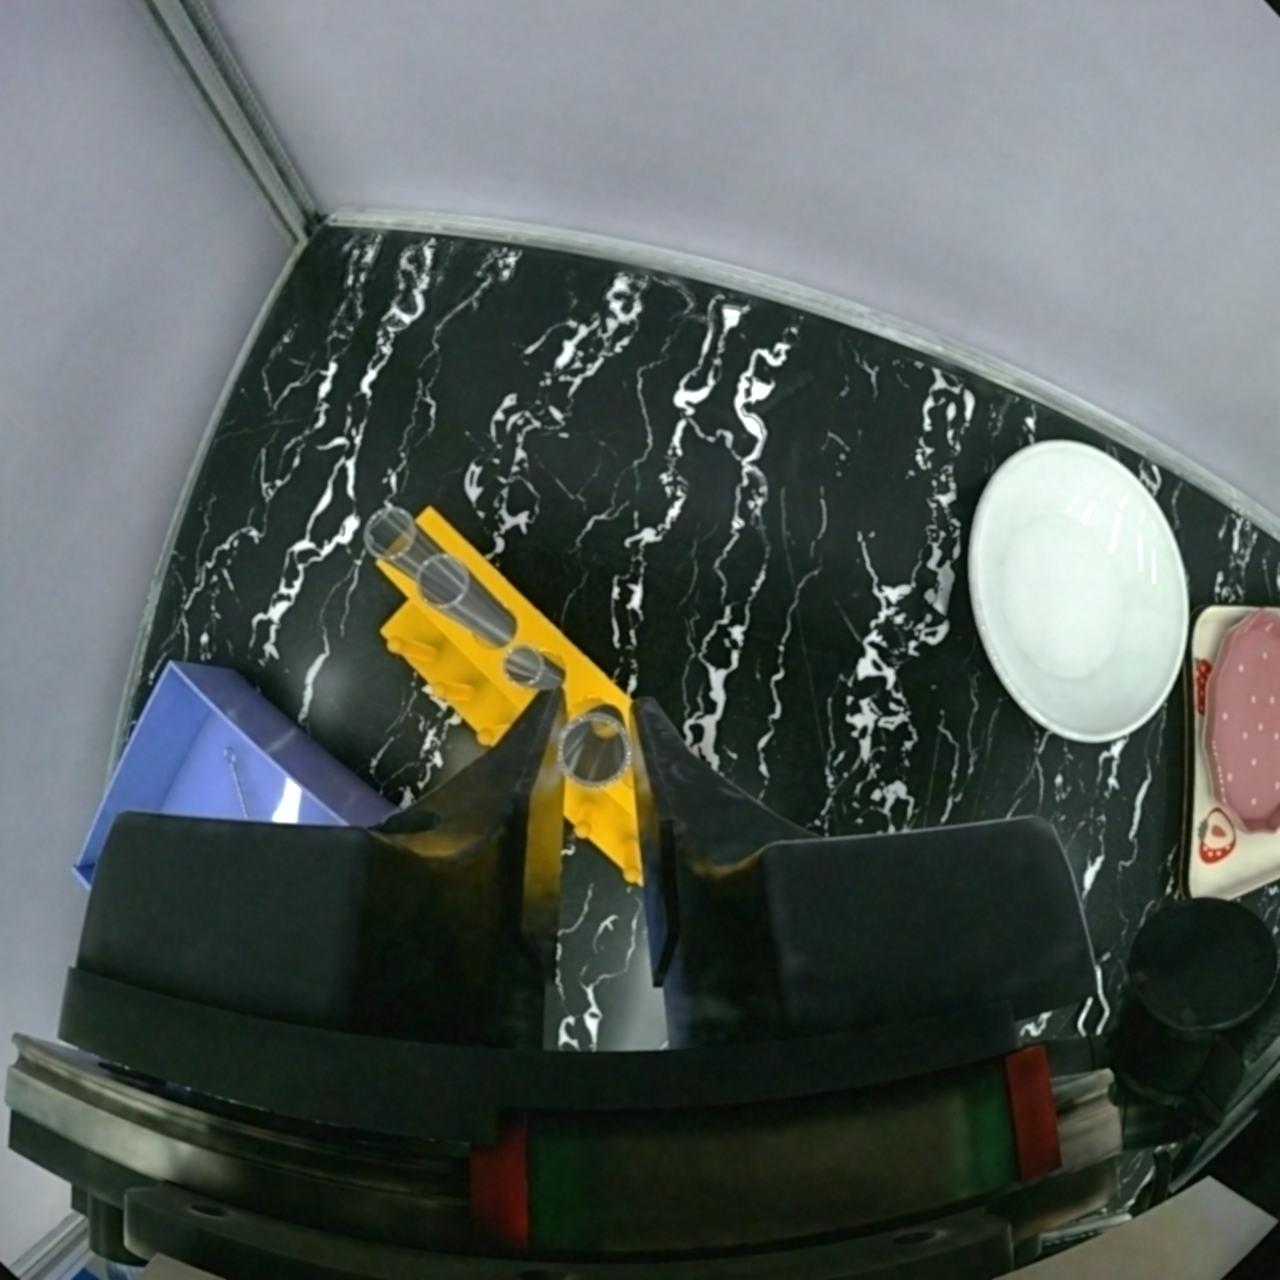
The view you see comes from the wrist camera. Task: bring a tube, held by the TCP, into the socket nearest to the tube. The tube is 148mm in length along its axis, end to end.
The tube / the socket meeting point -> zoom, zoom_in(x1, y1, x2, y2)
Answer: zoom_in(550, 670, 670, 790)
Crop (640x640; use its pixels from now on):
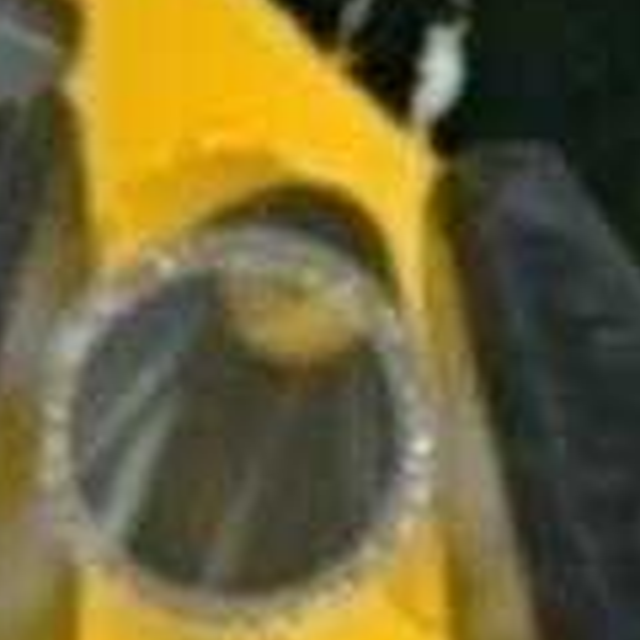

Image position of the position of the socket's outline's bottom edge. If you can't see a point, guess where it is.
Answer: [226, 399]

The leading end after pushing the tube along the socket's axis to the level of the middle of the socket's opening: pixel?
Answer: [305, 265]

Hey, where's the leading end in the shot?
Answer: [301, 271]

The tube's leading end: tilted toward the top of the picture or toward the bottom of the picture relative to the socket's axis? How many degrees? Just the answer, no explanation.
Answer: 1° up

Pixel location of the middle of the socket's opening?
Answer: [226, 270]

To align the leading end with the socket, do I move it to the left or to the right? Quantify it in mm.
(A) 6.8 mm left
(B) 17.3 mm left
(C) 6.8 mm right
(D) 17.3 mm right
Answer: A

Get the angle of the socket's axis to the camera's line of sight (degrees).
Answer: 2

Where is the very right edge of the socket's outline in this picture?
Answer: [355, 271]

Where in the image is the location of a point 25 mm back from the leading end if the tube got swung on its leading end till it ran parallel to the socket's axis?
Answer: [296, 278]

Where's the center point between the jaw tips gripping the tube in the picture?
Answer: [243, 100]
